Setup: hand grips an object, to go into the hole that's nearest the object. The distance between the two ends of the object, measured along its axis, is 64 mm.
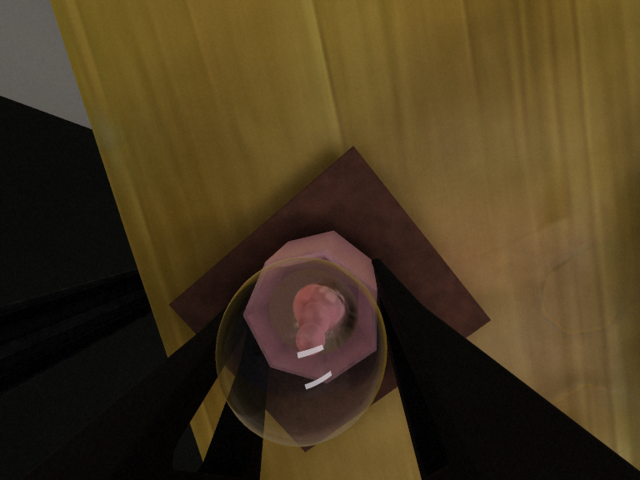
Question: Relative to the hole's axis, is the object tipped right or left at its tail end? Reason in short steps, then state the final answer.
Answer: Leading end at (322, 282)
50 mm back along its center line: (299, 346)
If it were straight, that would be at (319, 348)
The difference has a component of 20.3 px left
At about 4.26 px/mm, that's 20.3 / 4.26 = 4.8 mm
Its tail end leans asin(4.8 / 50) = 6° that way, so its leading end points right
So: Left
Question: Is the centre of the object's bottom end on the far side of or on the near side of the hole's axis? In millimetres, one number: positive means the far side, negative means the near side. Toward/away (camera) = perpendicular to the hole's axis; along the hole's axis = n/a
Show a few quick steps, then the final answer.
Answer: Leading end at (322, 282), hole at (320, 285)
Gap along the axis ≈ 2.4 mm
Pushed straight in, it lands at (322, 280)
Its miss has a component of 4.9 px to the near side
Scale that way ≈ 2.04 px/mm
Offset = 4.9 / 2.04 = 2.4 mm
So: -2.4
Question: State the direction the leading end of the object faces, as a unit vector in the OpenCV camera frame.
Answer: [0.12, -0.11, 0.99]
